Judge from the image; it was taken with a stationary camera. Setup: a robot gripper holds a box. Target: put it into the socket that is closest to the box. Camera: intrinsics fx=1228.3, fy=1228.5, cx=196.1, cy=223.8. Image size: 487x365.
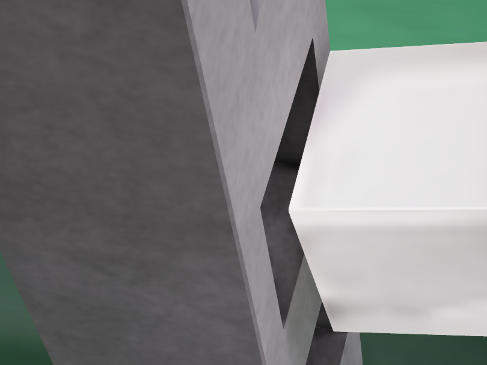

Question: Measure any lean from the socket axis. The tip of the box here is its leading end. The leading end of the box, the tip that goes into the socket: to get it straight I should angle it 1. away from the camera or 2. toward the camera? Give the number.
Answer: 2
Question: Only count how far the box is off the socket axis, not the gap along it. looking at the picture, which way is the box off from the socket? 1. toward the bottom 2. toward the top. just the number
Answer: 1
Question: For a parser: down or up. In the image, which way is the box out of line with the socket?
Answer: down
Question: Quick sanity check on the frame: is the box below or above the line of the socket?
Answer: Below
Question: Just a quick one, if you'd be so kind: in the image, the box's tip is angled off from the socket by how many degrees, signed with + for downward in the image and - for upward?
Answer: +7°
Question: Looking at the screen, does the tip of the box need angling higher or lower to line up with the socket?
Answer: Higher
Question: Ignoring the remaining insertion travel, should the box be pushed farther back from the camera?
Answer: No.
